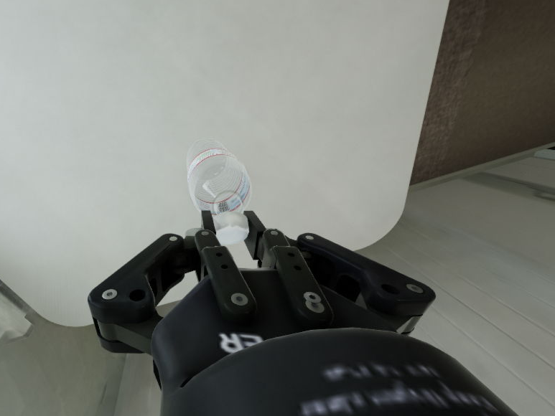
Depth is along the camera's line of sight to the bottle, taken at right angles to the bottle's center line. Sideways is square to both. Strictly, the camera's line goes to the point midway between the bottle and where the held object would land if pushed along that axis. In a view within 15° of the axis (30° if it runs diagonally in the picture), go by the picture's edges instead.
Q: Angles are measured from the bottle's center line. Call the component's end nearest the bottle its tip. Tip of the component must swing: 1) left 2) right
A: 1

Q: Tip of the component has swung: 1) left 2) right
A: 2

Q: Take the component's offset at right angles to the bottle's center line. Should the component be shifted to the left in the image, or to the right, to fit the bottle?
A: It should be shifted to the right.

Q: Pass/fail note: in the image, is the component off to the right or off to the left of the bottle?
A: Off to the left

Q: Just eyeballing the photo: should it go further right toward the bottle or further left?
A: It should go further right.

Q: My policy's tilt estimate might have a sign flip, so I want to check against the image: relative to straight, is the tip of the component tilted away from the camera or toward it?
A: The tip is tilted toward the camera.
